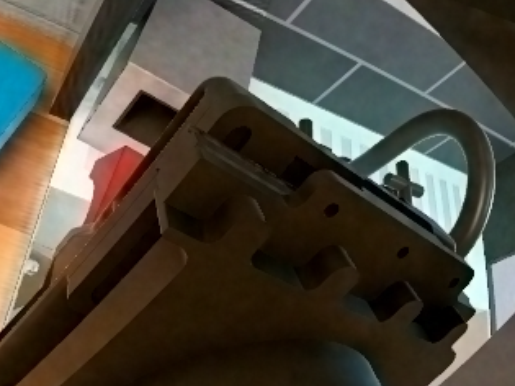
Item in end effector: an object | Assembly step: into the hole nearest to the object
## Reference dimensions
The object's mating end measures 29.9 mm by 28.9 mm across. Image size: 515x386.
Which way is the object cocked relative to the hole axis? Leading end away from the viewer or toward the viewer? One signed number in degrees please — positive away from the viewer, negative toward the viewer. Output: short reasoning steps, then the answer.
If it were straight, the object would be seen about 60° from end-on
It's seen about 69° from end-on
Its rear end leans 69 - 60 = 9° away from the viewer, so its leading end points toward the viewer
=> -9

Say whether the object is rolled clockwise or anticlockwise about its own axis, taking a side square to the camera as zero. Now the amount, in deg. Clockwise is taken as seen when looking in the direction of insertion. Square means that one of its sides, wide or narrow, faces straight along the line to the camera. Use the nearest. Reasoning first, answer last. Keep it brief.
Across its leading end, its midline runs from (110, 151) to (170, 185)
Square to the camera, that would run from (106, 155) to (175, 181)
So it's rolled about 22° clockwise
=> clockwise, 22 degrees

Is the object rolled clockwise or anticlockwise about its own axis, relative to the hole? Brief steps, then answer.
Across its leading end, its midline runs from (110, 151) to (170, 185)
Matched to the hole, that would run from (108, 153) to (172, 184)
So it's rolled about 9° clockwise
=> clockwise
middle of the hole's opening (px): (160, 128)
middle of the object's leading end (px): (140, 169)
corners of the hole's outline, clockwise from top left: (142, 93), (209, 129), (176, 159), (115, 127)
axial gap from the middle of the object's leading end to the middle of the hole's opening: 22.3 mm
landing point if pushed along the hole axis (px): (156, 127)
